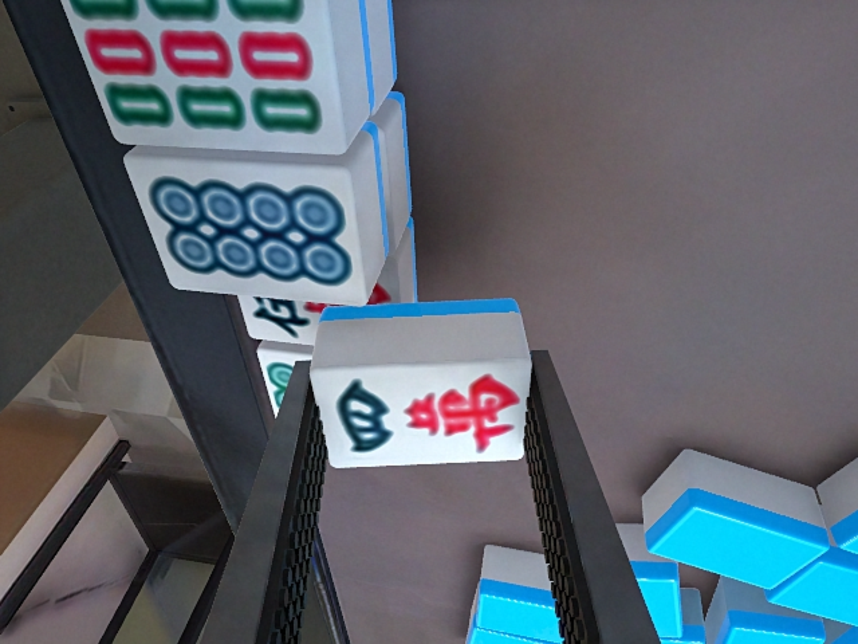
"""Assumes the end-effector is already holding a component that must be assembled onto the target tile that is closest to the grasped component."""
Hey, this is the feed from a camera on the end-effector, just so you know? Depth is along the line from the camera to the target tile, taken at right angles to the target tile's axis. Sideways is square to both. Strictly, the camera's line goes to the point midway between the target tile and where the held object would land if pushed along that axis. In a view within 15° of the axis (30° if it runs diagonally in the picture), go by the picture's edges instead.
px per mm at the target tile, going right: 3.4
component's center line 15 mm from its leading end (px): (423, 389)
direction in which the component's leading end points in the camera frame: [-0.02, -0.63, 0.77]
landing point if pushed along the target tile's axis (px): (430, 323)
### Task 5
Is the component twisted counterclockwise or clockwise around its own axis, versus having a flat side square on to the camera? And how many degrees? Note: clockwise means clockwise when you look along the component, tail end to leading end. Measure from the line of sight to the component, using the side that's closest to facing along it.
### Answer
2° counterclockwise
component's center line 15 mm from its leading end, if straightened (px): (410, 389)
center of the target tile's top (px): (315, 303)
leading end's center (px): (422, 350)
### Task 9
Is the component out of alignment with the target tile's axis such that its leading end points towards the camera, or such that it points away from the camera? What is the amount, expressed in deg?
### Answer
6° away
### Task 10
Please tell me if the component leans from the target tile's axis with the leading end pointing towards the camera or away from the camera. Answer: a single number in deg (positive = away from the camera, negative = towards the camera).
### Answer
6
